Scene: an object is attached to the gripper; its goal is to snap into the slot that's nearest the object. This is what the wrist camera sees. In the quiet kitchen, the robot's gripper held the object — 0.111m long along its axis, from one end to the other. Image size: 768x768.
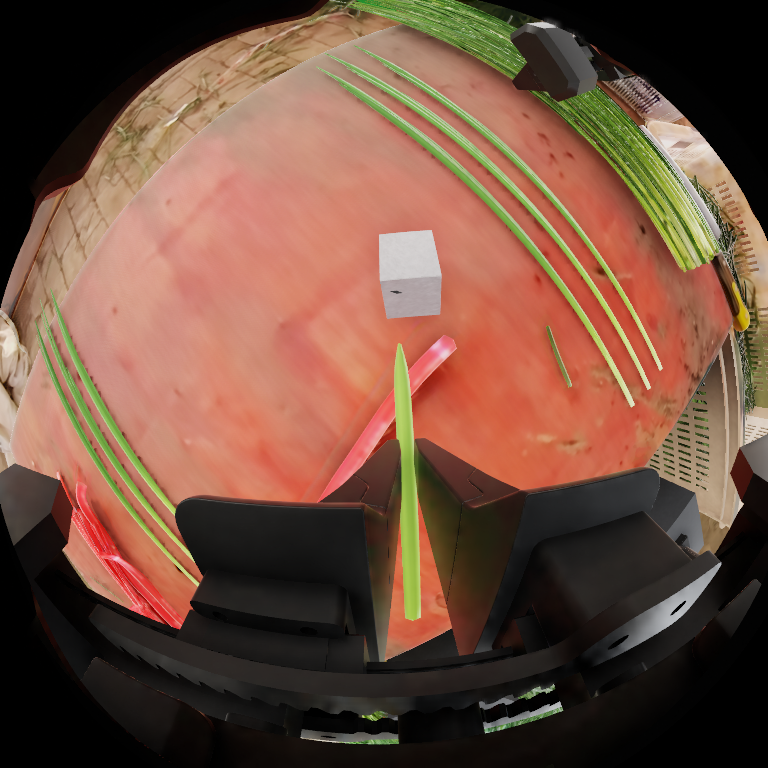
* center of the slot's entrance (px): (396, 292)
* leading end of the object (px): (399, 343)
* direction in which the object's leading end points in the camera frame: [-0.03, -0.89, 0.46]
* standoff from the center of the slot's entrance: 29.2 mm
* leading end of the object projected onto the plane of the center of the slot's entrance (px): (396, 295)
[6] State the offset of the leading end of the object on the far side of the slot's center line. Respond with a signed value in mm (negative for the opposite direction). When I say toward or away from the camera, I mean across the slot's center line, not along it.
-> 2.1
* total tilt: 1 deg
